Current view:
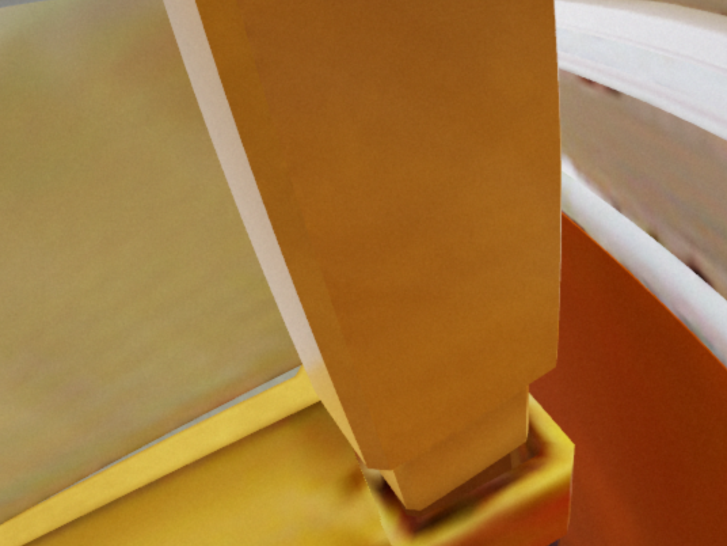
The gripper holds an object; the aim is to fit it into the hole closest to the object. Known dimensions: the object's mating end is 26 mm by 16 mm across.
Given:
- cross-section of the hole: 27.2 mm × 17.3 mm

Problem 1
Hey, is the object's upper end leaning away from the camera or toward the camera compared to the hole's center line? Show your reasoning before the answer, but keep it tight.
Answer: If it were straight, the object would be seen about 38° from end-on
It's seen about 35° from end-on
Its upper end leans 38 - 35 = 3° toward the camera, so its leading end points away from the camera
Final answer: Toward
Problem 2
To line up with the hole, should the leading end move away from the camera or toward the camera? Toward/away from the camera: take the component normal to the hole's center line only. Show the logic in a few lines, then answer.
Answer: Leading end at (449, 445), hole at (458, 452)
Gap along the axis ≈ 1.0 mm
Pushed straight in, it lands at (450, 448)
Its miss has a component of 5.4 px away from the camera
Scale that way ≈ 4.42 px/mm
Offset = 5.4 / 4.42 = 1.2 mm
Final answer: Toward
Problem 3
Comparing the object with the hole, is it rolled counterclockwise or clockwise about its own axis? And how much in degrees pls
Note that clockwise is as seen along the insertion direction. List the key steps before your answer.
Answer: Across its leading end, its midline runs from (388, 483) to (506, 409)
Matched to the hole, that would run from (383, 476) to (511, 414)
So it's rolled about 7° counterclockwise
Final answer: Counterclockwise, 7°
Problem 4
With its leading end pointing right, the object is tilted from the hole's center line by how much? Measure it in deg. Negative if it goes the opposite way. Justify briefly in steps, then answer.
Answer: Leading end at (449, 445)
50 mm back along its center line: (400, 192)
If it were straight, that would be at (381, 188)
The difference has a component of 17.6 px right
At about 8.63 px/mm, that's 17.6 / 8.63 = 2.0 mm
Its upper end leans asin(2.0 / 50) = 2° that way, so its leading end points left
Final answer: -2
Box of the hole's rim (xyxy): [372, 390, 548, 523]
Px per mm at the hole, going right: 5.6
